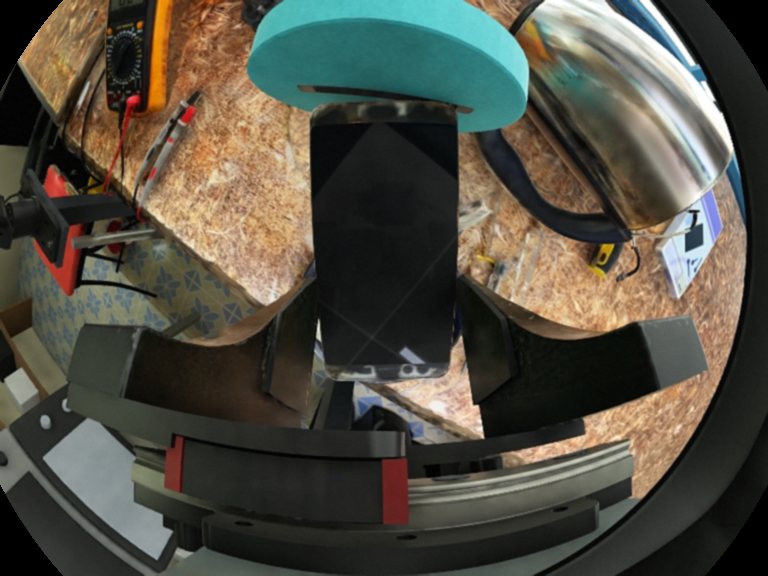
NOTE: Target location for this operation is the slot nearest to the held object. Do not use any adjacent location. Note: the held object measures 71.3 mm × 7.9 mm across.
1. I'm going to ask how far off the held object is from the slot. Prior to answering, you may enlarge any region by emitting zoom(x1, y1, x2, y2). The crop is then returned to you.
zoom(110, 30, 580, 500)
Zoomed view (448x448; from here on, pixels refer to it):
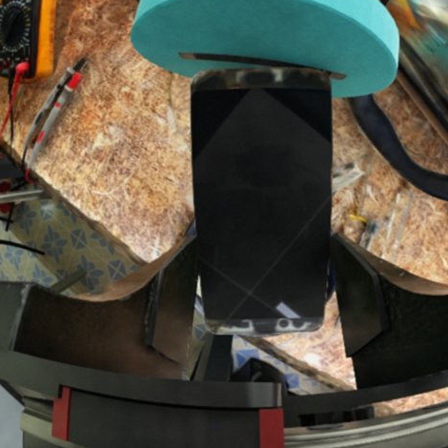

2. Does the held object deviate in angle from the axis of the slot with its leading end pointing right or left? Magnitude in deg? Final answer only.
9° left

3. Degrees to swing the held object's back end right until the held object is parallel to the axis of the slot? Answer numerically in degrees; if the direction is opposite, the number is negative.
-9

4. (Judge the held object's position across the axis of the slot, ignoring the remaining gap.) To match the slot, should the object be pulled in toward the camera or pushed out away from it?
Pushed out

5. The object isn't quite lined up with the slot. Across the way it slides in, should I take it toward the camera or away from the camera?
away

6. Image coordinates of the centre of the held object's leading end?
[260, 68]

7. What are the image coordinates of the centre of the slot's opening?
[262, 62]

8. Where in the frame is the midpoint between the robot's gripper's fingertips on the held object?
[263, 231]

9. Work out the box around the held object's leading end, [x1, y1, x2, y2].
[197, 66, 323, 73]

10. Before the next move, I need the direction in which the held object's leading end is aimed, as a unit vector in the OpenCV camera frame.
[-0.02, -0.96, -0.28]

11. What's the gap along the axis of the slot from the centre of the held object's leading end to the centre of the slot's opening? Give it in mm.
5 mm

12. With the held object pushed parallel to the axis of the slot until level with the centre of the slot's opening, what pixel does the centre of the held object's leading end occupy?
[262, 60]

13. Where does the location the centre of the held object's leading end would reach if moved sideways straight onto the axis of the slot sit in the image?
[260, 70]
